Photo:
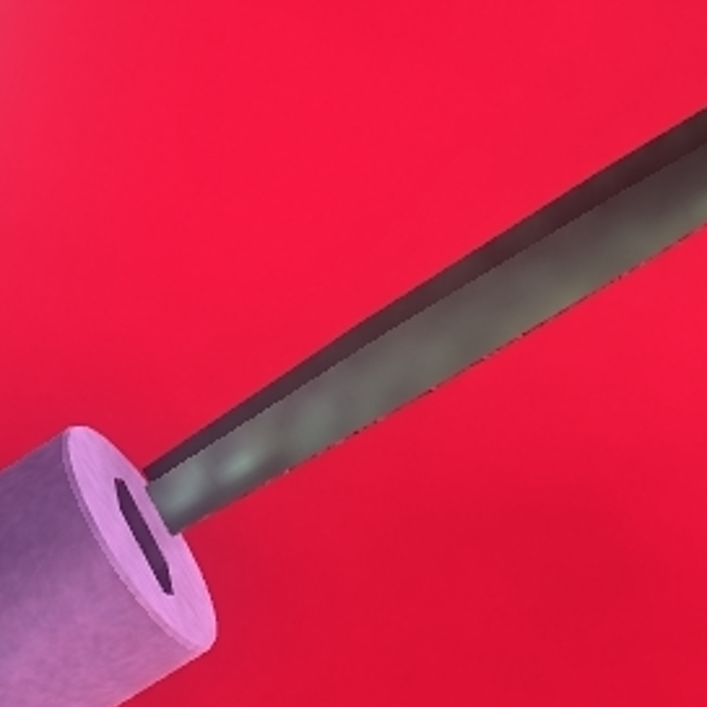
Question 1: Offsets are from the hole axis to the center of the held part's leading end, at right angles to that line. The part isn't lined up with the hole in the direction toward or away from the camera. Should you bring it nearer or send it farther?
Nearer

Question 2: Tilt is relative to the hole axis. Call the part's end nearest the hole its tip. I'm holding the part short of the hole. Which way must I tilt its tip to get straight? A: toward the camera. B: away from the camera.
B

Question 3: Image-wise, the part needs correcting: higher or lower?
Lower
